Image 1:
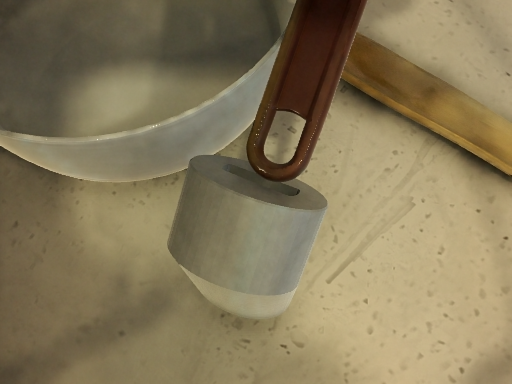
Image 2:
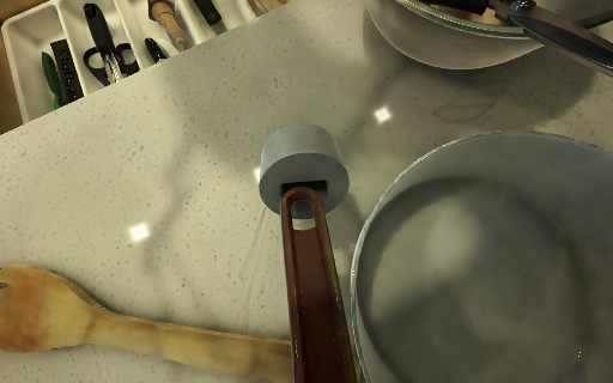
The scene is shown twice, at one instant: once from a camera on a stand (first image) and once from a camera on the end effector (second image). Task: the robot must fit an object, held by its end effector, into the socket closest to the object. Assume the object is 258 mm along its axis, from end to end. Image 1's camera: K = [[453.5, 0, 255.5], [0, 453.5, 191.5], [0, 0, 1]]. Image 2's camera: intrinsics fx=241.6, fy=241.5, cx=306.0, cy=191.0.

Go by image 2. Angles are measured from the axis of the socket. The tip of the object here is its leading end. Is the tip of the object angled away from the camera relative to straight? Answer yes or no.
no

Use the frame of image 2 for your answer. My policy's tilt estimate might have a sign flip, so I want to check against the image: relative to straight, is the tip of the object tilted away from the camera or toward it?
The tip is tilted toward the camera.

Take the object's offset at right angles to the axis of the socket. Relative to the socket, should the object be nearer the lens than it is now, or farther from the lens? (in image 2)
Farther

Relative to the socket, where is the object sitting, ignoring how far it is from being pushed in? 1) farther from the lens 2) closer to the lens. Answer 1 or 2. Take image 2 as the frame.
2

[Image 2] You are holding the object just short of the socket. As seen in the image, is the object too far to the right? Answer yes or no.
No

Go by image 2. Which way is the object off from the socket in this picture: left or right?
left

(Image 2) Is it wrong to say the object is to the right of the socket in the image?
Yes
